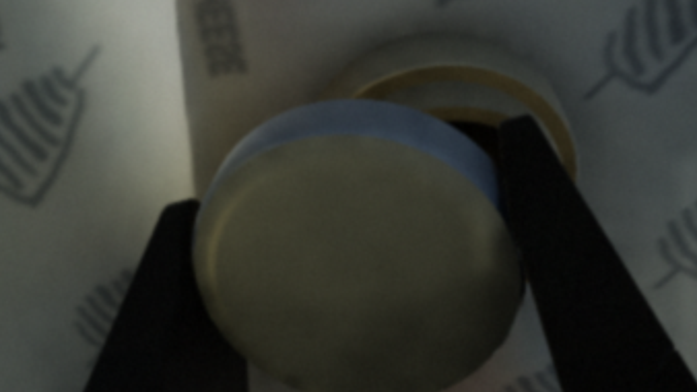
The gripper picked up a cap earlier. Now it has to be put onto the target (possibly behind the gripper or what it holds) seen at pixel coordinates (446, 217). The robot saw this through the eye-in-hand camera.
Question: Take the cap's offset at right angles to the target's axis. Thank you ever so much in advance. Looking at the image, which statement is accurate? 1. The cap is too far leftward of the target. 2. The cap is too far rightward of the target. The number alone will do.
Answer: 1
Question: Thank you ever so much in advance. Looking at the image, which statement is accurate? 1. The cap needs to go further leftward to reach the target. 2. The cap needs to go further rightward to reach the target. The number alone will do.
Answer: 2
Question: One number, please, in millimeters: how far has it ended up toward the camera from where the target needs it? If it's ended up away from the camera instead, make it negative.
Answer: +5 mm
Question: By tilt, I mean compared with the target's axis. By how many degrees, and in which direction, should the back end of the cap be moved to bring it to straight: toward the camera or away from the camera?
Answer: 4°, away from the camera
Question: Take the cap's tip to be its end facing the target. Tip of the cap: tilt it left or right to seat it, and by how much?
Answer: Left by 9°
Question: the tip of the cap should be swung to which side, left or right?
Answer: left
